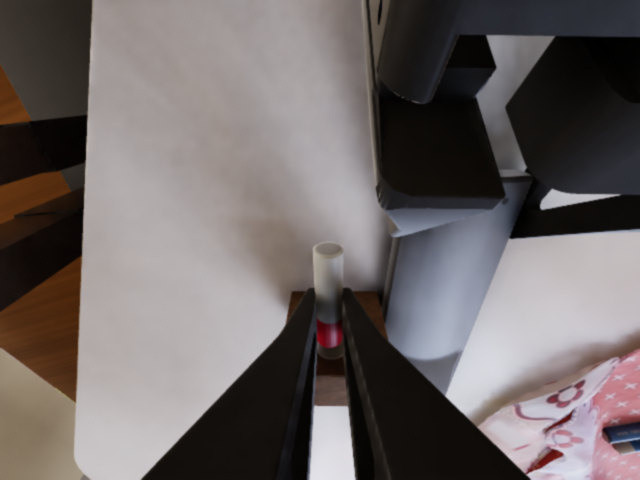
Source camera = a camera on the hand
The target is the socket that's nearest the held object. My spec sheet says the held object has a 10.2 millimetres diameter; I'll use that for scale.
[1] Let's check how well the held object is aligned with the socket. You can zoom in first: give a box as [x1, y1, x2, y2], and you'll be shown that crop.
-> [250, 260, 390, 400]
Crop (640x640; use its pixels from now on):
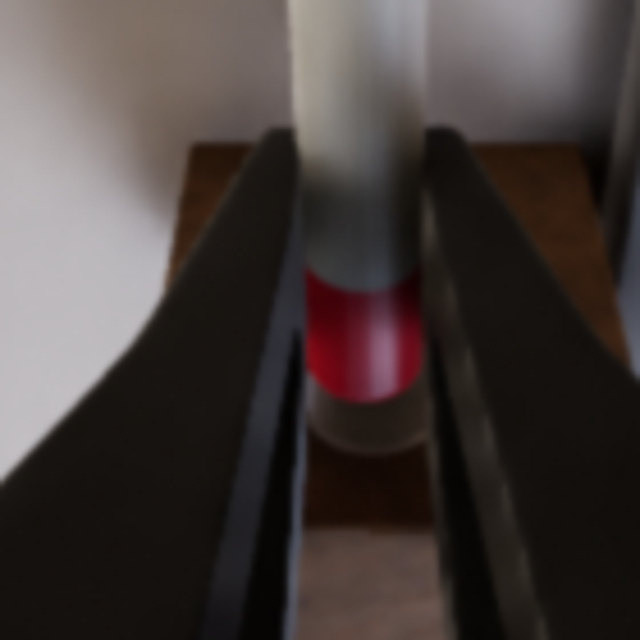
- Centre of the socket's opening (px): x=372, y=389
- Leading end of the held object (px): x=364, y=367
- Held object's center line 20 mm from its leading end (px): x=361, y=198
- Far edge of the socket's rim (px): x=371, y=336
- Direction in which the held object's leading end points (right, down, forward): [0.03, 0.87, 0.49]
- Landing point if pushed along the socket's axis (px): x=365, y=403
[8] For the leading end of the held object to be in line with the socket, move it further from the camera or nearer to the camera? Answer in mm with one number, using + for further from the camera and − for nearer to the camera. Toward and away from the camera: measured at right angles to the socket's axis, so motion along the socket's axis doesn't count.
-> 1.5
